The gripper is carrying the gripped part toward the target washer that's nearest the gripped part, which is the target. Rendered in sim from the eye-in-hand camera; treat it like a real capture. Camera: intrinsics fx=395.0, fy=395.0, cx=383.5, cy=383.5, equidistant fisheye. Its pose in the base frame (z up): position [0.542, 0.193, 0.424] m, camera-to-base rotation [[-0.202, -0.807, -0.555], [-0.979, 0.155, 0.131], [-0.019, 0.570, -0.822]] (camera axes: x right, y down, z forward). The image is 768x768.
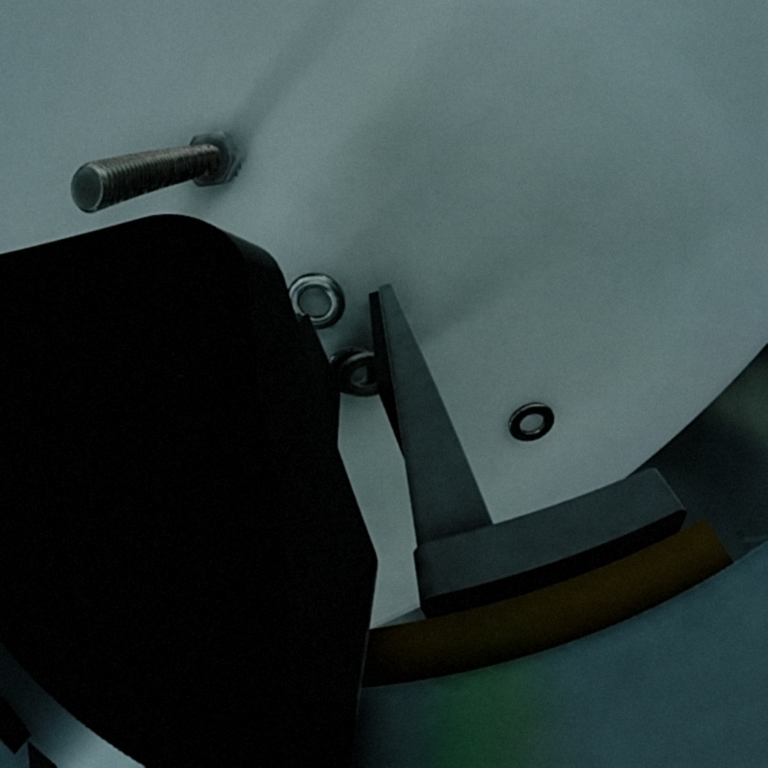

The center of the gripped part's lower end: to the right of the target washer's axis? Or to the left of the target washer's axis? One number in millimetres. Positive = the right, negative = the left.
4.8

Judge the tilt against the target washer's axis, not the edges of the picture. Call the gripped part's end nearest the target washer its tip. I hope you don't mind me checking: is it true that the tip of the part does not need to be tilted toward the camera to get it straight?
Yes

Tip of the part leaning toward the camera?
Yes

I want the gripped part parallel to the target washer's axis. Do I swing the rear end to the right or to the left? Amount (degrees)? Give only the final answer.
left, 11.3 degrees

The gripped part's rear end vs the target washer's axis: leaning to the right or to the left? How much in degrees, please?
right, 11.3 degrees

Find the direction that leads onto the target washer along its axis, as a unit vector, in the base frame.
[0.00, 0.00, -1.00]

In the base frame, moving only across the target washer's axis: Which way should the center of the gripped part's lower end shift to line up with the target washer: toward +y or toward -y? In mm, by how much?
+y, 6.8 mm

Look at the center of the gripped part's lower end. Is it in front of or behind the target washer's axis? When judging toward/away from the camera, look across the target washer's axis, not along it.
in front

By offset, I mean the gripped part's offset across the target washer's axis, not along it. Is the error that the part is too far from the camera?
No

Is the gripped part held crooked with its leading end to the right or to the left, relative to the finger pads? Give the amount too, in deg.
Hard to tell from this view: somewhere between 11.0 degrees left and 28.0 degrees right. A closer look or another angle would help.

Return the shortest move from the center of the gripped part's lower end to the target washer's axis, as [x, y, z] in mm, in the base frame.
[-4.6, 6.8, 0.0]

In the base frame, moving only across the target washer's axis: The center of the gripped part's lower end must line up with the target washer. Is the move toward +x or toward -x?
-x
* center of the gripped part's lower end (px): (366, 373)
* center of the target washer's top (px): (352, 373)
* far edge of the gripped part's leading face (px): (362, 393)
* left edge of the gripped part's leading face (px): (336, 374)
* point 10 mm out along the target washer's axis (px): (349, 389)
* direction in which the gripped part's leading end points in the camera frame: [-0.14, -0.74, 0.66]
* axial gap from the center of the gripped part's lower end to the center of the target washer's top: 9.2 mm
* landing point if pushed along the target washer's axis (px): (368, 359)
